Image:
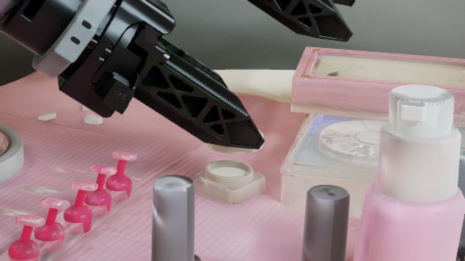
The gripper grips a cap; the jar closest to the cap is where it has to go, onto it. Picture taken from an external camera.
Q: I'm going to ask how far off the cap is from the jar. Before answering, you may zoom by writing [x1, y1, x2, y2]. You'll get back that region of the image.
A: [180, 130, 300, 250]
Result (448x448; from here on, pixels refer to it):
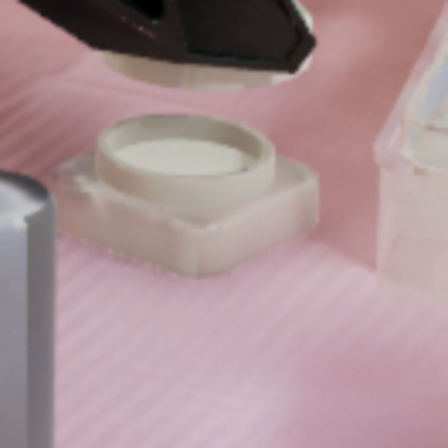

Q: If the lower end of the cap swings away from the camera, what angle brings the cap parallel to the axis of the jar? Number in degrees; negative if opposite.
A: 2

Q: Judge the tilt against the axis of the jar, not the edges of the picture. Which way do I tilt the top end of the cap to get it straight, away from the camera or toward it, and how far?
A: Toward the camera, 2 degrees

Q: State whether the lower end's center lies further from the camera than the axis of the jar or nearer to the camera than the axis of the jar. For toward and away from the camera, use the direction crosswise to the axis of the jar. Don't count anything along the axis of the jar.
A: Further
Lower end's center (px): (204,55)
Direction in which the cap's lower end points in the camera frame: [-0.01, 0.95, 0.31]
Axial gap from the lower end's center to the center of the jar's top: 10.4 mm
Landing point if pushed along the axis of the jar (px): (201,123)
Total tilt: 2°
